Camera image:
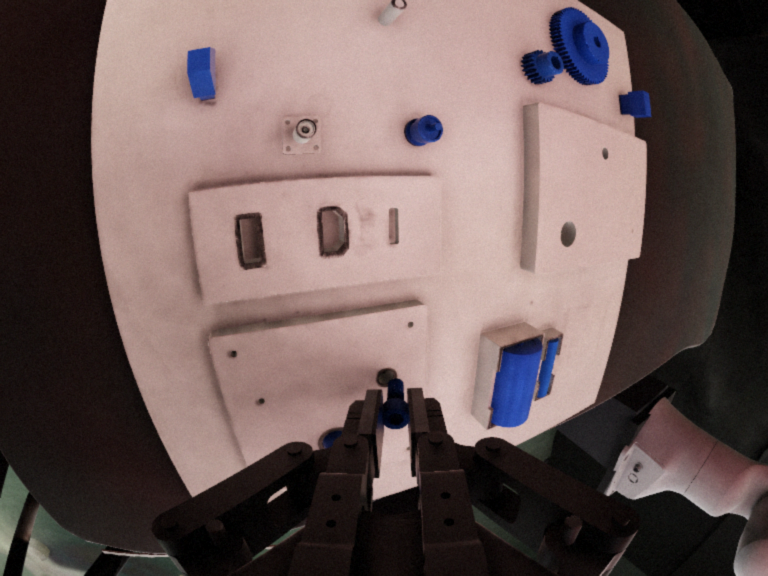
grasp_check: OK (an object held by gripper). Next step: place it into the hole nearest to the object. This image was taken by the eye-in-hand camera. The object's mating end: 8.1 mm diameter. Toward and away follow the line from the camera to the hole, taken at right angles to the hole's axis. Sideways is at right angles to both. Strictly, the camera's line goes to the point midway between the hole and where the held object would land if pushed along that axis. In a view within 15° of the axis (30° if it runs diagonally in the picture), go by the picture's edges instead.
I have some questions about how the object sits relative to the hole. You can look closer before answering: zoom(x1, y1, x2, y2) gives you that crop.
zoom(370, 340, 470, 440)
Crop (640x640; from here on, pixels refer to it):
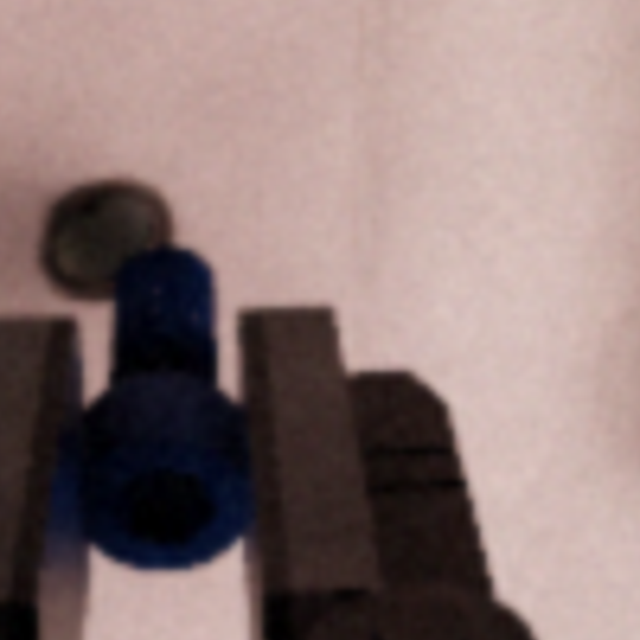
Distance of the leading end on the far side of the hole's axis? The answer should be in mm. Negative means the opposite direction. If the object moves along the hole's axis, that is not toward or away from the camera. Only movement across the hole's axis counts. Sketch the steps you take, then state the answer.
Leading end at (164, 282), hole at (104, 241)
Gap along the axis ≈ 11.6 mm
Pushed straight in, it lands at (112, 212)
Its miss has a component of 18.9 px nearer to the camera
Scale that way ≈ 9.23 px/mm
Offset = 18.9 / 9.23 = 2.0 mm
So: -2.0
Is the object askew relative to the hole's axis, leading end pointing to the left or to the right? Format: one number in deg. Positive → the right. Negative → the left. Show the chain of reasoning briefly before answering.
Leading end at (164, 282)
20 mm back along its center line: (163, 437)
If it were straight, that would be at (269, 422)
The difference has a component of 94.2 px to the left
At about 13.77 px/mm, that's 94.2 / 13.77 = 6.8 mm
Its rear end leans asin(6.8 / 20) = 20° that way, so its leading end points to the right
So: 20
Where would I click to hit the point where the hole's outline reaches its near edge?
(80, 207)
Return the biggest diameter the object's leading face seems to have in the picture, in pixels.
102 px
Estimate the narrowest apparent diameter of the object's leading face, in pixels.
82 px
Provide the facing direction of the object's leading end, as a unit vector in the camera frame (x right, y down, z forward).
[0.03, -0.31, 0.95]
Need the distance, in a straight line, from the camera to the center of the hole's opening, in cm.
18.3 cm
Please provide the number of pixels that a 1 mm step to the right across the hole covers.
11.7
